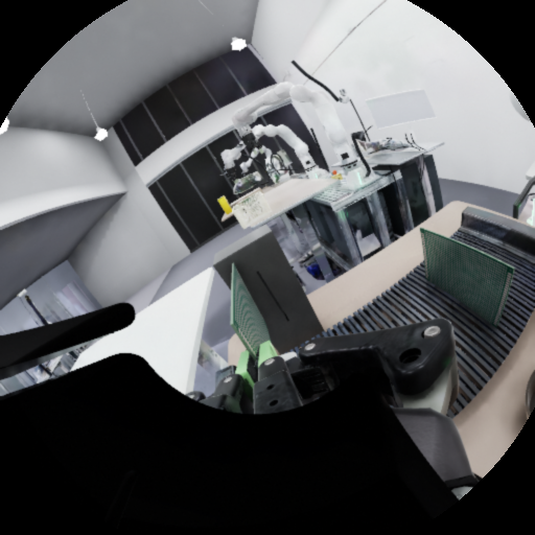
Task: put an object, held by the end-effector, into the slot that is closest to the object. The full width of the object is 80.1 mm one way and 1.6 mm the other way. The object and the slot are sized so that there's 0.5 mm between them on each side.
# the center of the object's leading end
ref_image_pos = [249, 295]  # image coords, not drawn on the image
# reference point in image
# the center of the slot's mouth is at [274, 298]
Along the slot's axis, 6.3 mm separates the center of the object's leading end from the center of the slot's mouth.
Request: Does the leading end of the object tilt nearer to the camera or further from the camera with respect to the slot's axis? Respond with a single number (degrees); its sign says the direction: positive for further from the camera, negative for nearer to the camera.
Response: 7.0
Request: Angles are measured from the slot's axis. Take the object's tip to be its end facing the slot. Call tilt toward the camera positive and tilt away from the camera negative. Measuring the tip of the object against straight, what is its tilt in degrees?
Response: -7.0°
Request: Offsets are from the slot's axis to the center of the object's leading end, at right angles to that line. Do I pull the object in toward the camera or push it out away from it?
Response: Push it out away from the camera, 17.5 mm.
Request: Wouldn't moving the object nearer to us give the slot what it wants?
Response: No
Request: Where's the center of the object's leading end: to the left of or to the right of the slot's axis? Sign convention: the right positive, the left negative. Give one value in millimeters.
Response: -25.4
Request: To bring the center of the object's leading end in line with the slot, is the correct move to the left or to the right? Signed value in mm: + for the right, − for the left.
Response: 25.4
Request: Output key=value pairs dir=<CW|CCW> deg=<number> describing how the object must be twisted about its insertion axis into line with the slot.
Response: dir=CCW deg=5.0
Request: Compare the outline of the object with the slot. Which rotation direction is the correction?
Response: Counterclockwise
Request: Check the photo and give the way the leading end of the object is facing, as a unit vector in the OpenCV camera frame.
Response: [-0.15, -0.27, 0.95]
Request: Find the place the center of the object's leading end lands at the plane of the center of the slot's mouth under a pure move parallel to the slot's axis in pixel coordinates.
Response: [249, 292]
